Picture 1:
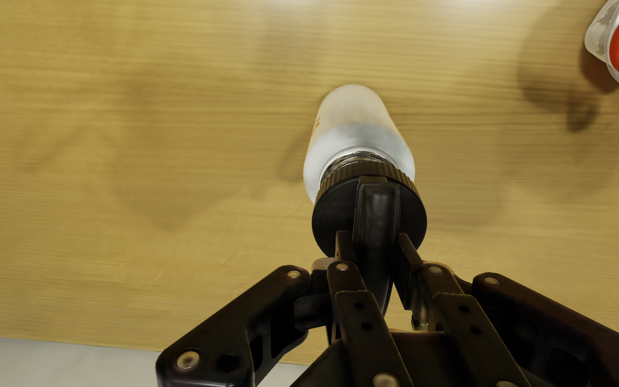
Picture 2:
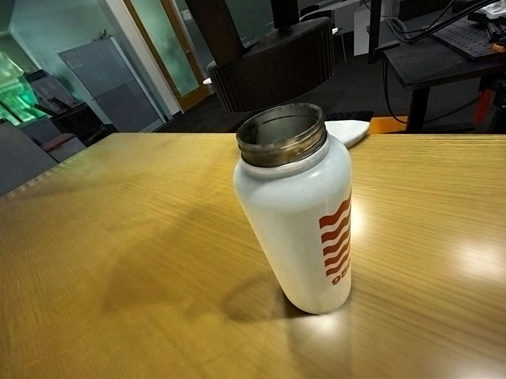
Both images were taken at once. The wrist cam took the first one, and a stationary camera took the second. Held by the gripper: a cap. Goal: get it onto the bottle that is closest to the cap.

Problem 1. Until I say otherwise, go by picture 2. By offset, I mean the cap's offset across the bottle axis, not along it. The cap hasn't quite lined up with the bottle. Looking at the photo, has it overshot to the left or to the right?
It has overshot to the right.
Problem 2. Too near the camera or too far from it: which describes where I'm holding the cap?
Too far from it.
